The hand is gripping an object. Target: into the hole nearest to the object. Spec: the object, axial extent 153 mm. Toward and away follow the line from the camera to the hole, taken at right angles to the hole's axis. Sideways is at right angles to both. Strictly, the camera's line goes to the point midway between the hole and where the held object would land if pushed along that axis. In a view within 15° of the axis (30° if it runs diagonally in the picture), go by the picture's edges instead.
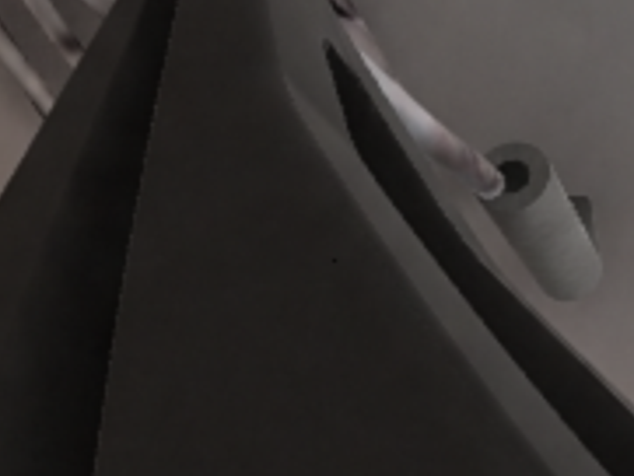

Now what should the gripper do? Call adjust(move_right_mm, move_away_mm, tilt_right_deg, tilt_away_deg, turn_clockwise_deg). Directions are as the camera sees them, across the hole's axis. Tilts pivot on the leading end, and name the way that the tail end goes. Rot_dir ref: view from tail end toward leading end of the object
adjust(3.5, 1.6, 8, 10, 0)
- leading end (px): (489, 184)
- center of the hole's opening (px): (511, 176)
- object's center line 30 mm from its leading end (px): (415, 129)
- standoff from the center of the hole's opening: 4 mm
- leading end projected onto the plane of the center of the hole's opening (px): (496, 194)
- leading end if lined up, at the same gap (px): (504, 165)
